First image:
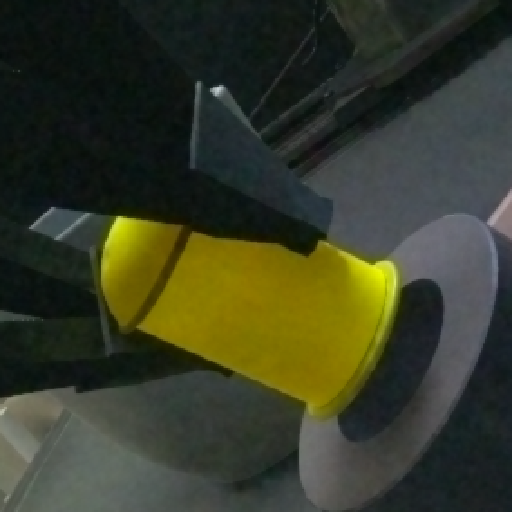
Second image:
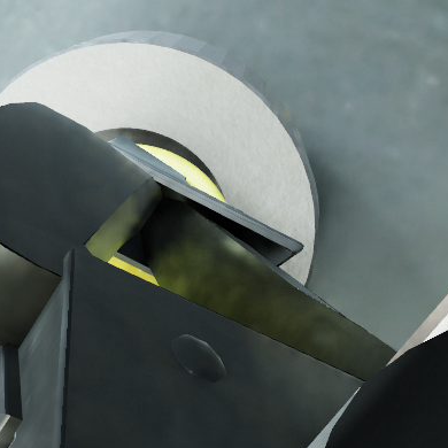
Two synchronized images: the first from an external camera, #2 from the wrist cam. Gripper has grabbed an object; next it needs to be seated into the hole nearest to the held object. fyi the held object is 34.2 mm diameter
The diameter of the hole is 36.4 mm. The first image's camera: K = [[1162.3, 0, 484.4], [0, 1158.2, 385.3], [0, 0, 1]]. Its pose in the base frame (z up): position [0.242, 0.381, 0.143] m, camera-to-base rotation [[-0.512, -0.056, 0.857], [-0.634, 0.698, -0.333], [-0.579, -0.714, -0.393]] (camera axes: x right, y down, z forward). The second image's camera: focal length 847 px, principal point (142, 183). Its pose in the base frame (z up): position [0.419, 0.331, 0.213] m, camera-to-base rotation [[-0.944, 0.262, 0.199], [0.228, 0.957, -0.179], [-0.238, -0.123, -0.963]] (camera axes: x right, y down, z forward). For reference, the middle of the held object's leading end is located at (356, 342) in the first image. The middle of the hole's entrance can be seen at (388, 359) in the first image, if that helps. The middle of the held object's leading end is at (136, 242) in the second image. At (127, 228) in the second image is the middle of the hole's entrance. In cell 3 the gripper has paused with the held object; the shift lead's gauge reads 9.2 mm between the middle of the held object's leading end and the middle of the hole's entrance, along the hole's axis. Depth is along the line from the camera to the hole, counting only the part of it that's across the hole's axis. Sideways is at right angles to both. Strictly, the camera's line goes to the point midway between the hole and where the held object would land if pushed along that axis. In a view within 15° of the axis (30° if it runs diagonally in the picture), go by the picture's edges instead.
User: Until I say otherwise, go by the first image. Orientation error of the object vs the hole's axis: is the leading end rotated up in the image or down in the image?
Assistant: Up
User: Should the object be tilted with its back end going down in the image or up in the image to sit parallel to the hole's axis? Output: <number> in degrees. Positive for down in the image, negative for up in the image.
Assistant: -2
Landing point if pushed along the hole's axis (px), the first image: (393, 361)
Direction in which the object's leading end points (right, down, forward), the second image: [0.21, -0.28, 0.94]
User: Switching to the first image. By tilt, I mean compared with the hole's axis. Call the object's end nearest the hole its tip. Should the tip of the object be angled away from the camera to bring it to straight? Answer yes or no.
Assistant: yes
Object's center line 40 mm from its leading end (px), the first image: (165, 251)
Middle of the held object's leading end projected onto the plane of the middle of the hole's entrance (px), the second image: (143, 226)
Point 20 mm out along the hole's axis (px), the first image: (304, 315)
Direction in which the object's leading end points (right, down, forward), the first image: [0.82, 0.39, 0.42]
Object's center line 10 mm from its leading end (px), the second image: (122, 263)
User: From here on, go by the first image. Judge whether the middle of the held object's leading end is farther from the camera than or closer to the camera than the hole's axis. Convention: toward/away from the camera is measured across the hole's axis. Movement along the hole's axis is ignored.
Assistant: Closer
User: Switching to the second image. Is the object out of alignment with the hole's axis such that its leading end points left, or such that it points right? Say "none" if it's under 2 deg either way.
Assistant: Right
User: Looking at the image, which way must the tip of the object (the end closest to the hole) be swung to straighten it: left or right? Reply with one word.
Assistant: left
